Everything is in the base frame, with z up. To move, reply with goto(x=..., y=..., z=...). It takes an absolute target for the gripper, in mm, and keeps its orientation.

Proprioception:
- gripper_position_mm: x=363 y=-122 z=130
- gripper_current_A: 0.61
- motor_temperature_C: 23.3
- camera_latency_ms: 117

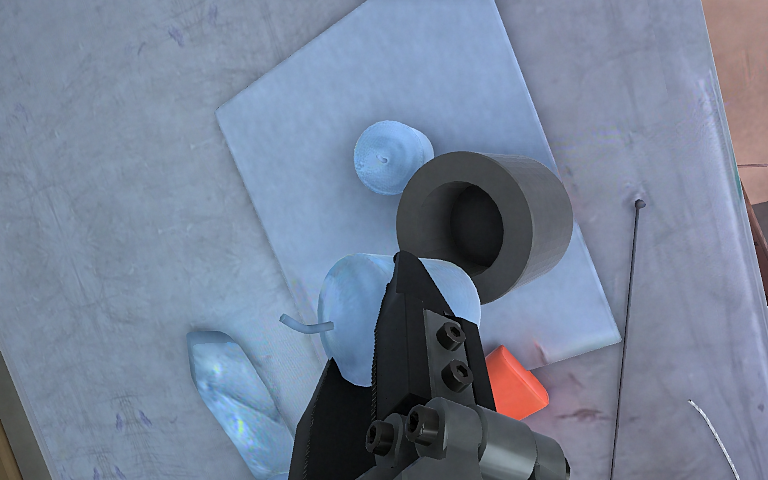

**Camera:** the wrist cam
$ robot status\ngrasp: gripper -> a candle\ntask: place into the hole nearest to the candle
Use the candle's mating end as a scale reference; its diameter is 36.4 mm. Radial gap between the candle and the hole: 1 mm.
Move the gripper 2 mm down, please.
goto(x=363, y=-122, z=128)
